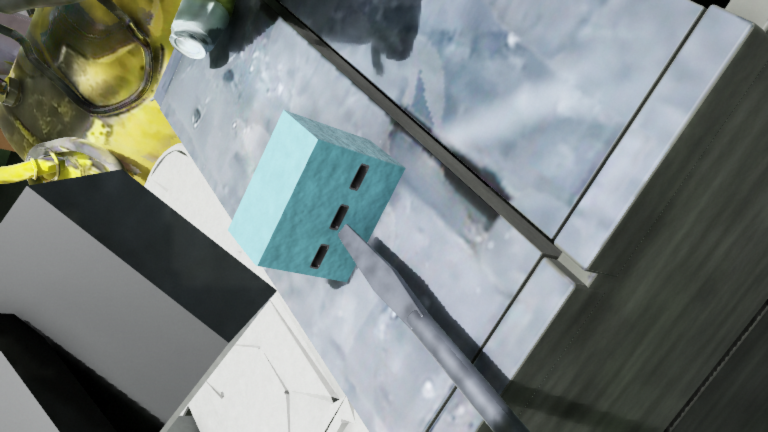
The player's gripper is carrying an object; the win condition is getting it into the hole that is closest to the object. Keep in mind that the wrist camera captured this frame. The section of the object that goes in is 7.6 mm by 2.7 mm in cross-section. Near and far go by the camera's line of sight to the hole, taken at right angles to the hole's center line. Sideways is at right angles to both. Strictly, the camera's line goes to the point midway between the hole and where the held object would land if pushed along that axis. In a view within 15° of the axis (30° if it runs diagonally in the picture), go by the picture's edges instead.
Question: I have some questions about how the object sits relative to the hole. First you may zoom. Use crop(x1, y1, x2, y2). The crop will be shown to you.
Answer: crop(320, 180, 420, 280)
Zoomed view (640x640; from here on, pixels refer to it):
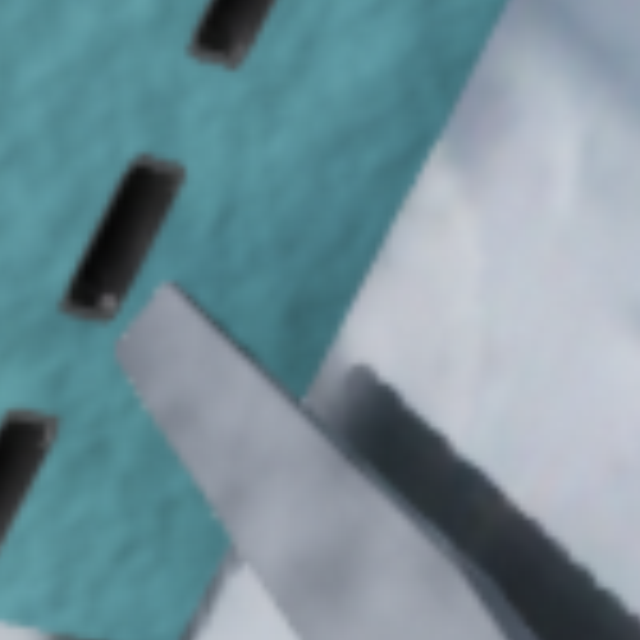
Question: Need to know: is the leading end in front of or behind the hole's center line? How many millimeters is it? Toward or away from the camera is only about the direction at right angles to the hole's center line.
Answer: behind, 2.1 mm
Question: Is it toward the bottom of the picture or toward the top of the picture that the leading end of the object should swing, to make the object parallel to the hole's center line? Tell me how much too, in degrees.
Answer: down, 4 degrees
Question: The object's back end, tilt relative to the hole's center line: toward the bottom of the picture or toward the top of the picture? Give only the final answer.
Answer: down
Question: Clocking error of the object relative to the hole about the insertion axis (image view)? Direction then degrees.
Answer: CW 13 deg
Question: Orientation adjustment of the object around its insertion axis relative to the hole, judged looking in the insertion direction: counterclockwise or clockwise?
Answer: counterclockwise
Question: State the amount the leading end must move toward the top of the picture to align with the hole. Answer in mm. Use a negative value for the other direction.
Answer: 2.1
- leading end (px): (142, 316)
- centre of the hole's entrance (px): (123, 239)
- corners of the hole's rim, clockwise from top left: (132, 163), (182, 177), (114, 314), (63, 302)
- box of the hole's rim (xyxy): [63, 163, 182, 314]
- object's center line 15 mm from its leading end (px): (275, 474)
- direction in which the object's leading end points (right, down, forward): [-0.48, -0.51, 0.71]
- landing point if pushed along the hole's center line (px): (116, 290)
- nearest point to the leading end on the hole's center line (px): (149, 265)
